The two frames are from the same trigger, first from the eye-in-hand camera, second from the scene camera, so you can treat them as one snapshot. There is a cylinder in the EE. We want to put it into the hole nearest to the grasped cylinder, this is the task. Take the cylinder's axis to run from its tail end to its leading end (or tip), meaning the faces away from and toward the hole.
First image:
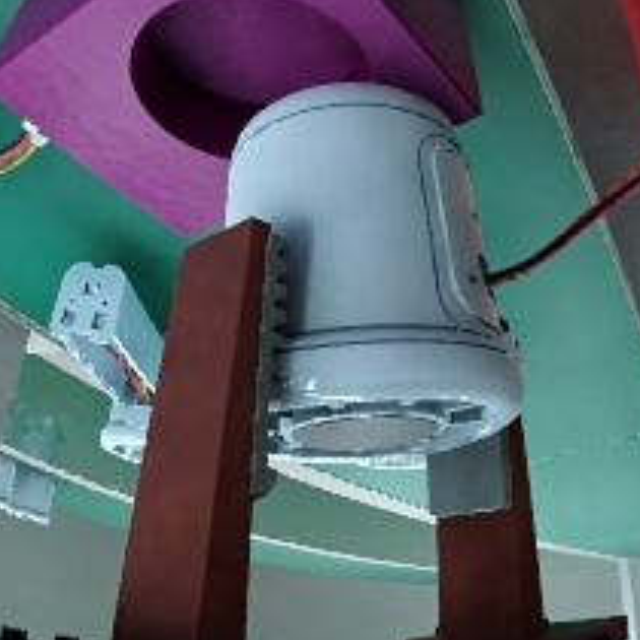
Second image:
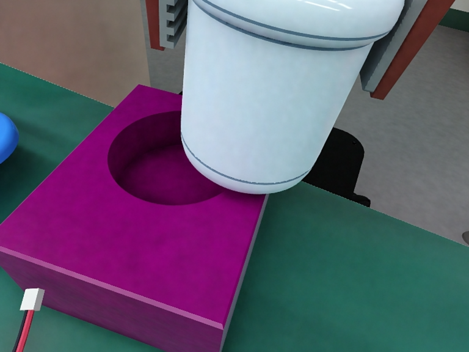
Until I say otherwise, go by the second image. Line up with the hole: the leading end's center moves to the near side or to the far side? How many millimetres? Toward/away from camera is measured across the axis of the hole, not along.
0 mm
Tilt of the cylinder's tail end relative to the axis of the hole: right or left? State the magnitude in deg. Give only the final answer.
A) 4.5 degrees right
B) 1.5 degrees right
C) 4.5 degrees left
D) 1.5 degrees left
A
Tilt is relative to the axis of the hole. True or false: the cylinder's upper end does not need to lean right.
true
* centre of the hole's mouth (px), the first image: (249, 86)
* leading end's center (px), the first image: (346, 151)
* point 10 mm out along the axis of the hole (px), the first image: (243, 121)
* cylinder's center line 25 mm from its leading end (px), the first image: (353, 249)
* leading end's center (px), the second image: (246, 148)
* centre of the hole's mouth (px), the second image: (178, 151)
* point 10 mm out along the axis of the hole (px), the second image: (177, 131)
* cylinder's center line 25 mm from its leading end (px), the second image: (261, 91)
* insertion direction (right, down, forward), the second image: [-0.09, 0.68, 0.73]
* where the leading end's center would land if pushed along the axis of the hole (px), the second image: (245, 155)
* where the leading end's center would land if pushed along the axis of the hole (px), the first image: (346, 137)
